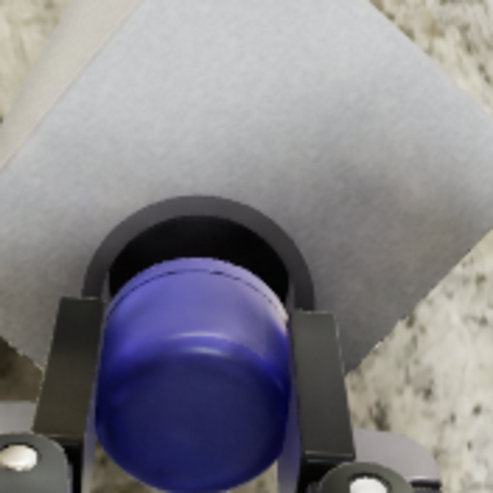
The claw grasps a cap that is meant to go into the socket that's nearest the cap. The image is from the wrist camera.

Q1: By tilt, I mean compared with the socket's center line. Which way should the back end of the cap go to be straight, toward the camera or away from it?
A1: Toward the camera, by 10°.
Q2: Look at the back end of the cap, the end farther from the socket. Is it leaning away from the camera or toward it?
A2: Away
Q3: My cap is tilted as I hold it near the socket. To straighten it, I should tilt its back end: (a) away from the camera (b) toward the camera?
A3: b
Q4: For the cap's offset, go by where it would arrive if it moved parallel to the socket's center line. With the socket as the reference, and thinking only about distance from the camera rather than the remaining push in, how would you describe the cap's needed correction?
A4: Closer to the camera
